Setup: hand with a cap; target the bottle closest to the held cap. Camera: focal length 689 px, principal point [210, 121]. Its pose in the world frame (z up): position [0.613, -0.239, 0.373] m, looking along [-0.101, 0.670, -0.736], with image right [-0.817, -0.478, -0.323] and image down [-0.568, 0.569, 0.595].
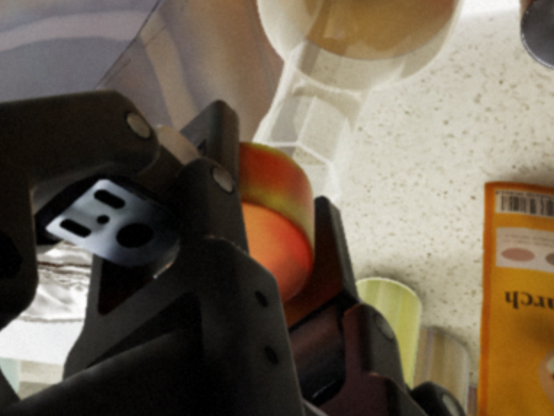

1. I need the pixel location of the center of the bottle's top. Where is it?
[290, 179]
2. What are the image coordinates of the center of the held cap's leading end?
[247, 195]
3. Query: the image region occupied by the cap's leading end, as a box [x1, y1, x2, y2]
[183, 140, 313, 245]
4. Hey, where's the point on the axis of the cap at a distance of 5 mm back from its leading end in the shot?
[245, 208]
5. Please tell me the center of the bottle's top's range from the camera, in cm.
17.4 cm
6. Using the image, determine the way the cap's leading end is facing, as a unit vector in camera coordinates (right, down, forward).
[0.15, -0.50, 0.85]
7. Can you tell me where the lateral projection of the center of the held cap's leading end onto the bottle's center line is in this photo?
[277, 216]
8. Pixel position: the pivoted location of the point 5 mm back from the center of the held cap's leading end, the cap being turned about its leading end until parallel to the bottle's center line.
[241, 210]
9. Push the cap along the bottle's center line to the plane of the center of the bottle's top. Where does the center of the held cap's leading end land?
[262, 159]
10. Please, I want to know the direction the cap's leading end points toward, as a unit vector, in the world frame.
[0.08, 0.22, -0.97]
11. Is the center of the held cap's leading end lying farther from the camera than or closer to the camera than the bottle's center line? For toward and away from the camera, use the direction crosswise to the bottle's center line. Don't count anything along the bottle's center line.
Closer
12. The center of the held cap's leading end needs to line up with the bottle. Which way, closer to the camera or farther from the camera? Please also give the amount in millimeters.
Farther, 3 mm
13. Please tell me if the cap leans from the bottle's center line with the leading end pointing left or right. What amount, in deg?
Left, 8°
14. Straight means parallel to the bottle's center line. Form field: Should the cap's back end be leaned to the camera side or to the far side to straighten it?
The back end should be leaned 11° to the far side.
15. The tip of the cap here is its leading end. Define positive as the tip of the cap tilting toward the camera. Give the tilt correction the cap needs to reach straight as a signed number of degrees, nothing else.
11
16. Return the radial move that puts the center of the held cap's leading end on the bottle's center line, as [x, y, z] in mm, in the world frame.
[-8.7, 0.1, 0.0]
